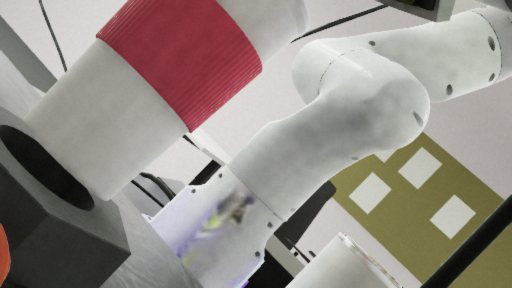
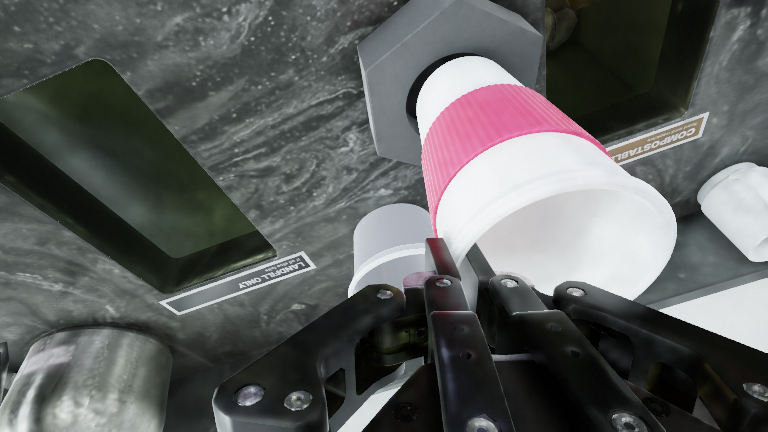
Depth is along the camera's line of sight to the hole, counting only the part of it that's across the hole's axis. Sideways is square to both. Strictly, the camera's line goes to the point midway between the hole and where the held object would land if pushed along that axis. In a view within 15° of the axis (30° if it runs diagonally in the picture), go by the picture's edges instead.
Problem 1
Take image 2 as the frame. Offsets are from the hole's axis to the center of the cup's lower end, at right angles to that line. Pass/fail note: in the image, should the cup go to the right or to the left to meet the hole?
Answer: To the left
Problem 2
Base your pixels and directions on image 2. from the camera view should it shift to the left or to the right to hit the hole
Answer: to the left
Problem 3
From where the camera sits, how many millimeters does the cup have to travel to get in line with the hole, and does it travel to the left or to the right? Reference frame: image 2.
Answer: 5 mm, to the left
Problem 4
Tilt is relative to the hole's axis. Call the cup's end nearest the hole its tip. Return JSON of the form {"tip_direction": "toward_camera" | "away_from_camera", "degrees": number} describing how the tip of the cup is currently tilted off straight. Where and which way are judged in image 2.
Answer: {"tip_direction": "away_from_camera", "degrees": 8}
